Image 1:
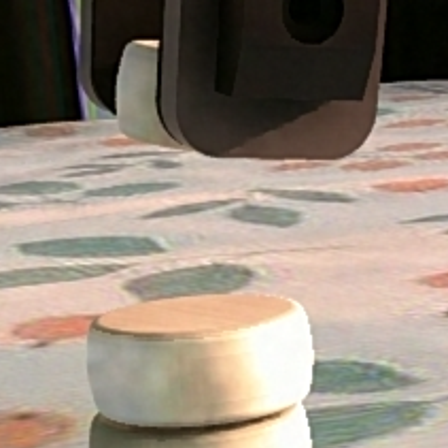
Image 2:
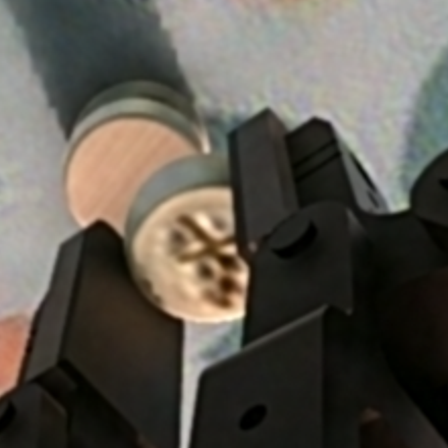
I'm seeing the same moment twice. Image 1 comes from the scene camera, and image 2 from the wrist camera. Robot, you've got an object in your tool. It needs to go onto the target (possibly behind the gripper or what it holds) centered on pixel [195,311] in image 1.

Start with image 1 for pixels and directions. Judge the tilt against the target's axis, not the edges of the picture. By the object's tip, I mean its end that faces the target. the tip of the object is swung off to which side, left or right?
left

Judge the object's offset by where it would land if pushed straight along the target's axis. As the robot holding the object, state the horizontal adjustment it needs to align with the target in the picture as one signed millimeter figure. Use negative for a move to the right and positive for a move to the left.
+4.6 mm

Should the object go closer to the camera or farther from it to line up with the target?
Closer

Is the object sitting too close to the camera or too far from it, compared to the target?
Too far
